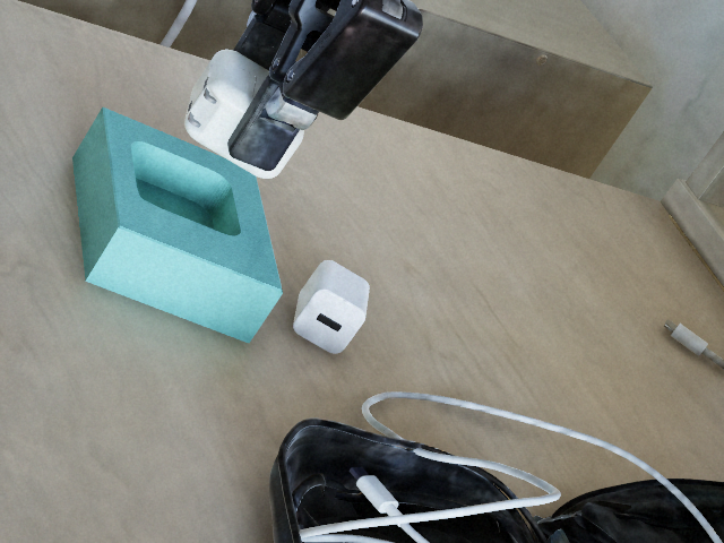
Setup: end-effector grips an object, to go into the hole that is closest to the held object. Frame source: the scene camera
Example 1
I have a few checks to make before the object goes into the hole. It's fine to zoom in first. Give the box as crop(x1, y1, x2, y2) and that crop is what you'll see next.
crop(70, 20, 320, 270)
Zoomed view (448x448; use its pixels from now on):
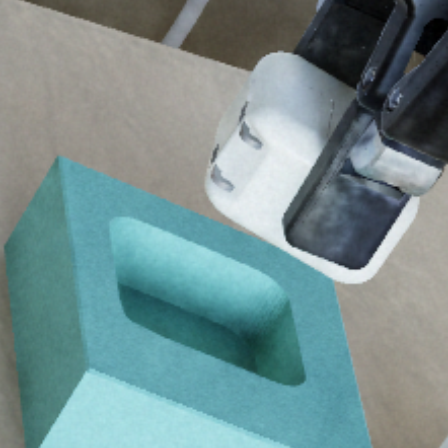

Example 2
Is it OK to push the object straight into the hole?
No. Swing the object's back end 2 deg left, pivoting on its bottom. Twist it 13 deg counterclockwise, as seen from its back end. Shift the object 4.7 mm left and 5.6 mm toward the camera. Then push it straight in.

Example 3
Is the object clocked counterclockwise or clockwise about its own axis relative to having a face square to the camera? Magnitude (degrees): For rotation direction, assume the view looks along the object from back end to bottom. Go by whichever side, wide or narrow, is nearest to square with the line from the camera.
10 deg counterclockwise
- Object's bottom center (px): (284, 214)
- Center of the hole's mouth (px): (206, 300)
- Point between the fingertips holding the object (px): (300, 199)

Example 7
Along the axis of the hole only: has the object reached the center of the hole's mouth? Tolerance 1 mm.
No
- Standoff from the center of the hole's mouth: 26.7 mm
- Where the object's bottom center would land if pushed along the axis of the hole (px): (229, 301)
